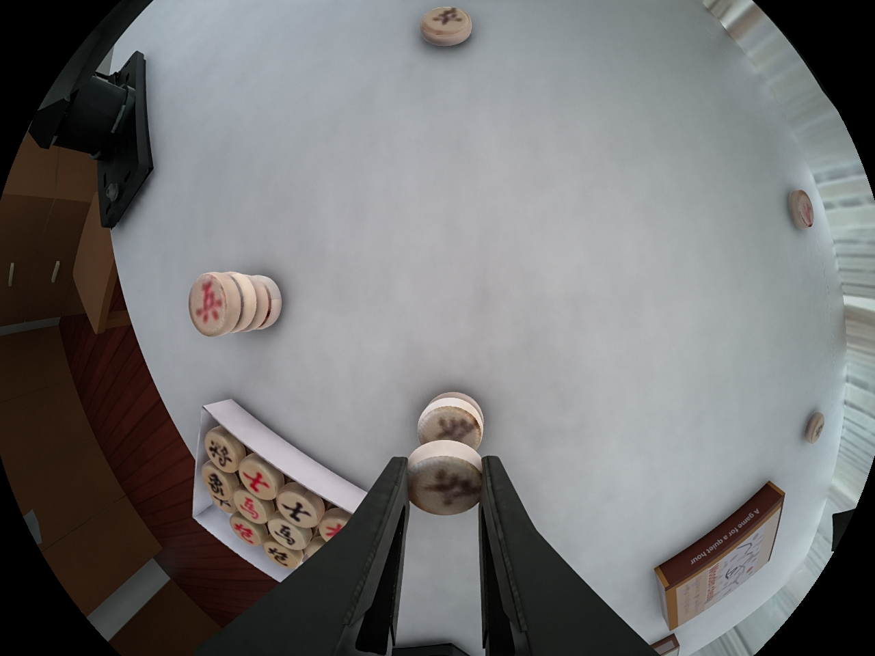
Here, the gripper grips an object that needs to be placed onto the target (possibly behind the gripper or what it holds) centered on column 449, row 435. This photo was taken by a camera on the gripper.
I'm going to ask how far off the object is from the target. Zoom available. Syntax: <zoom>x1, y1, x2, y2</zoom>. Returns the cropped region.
<zoom>370, 370, 540, 540</zoom>
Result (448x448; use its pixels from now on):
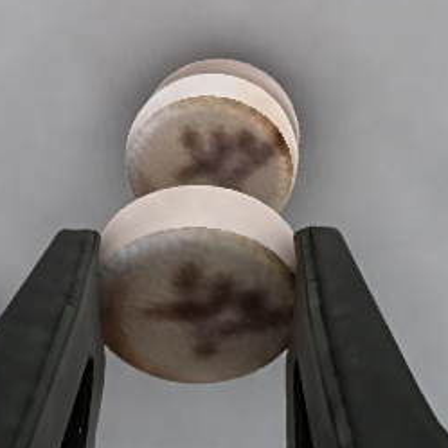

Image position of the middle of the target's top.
(209, 173)

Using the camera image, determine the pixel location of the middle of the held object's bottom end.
(198, 264)

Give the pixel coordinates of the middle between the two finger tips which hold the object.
(198, 257)

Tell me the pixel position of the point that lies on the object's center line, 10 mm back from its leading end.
(195, 314)

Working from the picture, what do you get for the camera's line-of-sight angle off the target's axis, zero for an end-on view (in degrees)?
27°

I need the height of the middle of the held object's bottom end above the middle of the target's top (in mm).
22.7 mm

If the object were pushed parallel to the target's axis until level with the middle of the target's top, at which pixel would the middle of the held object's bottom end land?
(210, 183)

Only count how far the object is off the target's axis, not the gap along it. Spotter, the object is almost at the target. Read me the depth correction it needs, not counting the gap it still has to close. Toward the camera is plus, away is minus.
+1.7 mm

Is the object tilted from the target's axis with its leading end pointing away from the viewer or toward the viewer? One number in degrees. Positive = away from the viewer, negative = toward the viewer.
-3

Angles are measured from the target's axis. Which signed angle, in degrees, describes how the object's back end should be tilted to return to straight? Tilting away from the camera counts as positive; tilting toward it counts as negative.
-3°

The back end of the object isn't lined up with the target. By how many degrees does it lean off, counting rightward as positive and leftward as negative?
+4°

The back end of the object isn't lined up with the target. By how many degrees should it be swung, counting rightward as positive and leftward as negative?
-4°

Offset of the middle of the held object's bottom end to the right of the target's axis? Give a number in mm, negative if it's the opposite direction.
+0.4
